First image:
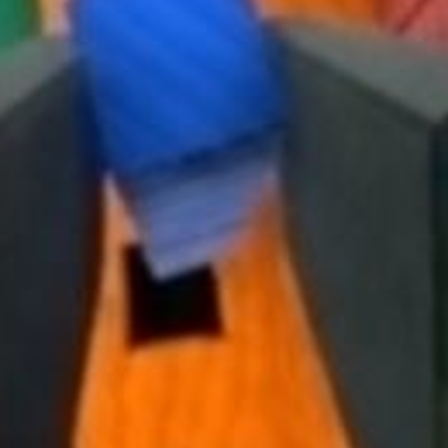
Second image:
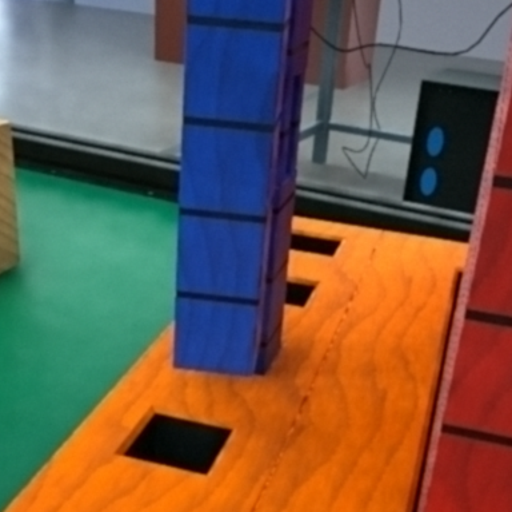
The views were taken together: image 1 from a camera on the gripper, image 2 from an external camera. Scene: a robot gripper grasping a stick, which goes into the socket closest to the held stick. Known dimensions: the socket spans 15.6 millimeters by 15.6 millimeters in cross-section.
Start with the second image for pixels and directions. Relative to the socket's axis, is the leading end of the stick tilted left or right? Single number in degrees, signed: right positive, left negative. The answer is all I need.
-1

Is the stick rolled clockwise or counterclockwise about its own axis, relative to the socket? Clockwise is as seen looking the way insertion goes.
counterclockwise

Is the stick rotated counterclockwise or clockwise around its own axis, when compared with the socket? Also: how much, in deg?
counterclockwise, 10°

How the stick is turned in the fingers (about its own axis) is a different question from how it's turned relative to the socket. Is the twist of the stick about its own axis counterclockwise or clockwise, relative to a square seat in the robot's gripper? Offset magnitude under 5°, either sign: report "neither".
counterclockwise

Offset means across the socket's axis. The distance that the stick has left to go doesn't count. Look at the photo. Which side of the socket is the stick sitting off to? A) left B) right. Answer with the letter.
B

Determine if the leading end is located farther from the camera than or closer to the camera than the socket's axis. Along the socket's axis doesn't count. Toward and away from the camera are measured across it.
farther

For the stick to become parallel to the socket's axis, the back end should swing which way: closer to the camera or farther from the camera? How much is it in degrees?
closer, 2°

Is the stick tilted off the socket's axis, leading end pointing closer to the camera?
yes

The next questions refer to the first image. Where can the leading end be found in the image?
(185, 220)

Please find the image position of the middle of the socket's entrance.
(172, 288)

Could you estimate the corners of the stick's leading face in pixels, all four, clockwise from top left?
(131, 190), (213, 163), (240, 251), (156, 279)

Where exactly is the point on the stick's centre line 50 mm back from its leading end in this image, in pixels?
(183, 187)

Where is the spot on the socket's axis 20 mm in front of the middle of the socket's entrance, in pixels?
(170, 287)

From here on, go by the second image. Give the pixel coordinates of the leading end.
(217, 356)

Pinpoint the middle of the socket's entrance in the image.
(179, 438)

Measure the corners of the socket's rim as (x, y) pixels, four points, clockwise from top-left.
(153, 406), (236, 424), (208, 473), (117, 453)

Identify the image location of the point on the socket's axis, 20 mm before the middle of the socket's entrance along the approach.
(182, 337)

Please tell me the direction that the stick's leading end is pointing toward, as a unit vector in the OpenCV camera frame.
[-0.08, 0.89, 0.45]

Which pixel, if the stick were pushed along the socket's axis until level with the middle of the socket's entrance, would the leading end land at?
(214, 414)

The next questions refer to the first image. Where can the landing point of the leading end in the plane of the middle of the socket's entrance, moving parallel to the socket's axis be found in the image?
(185, 223)
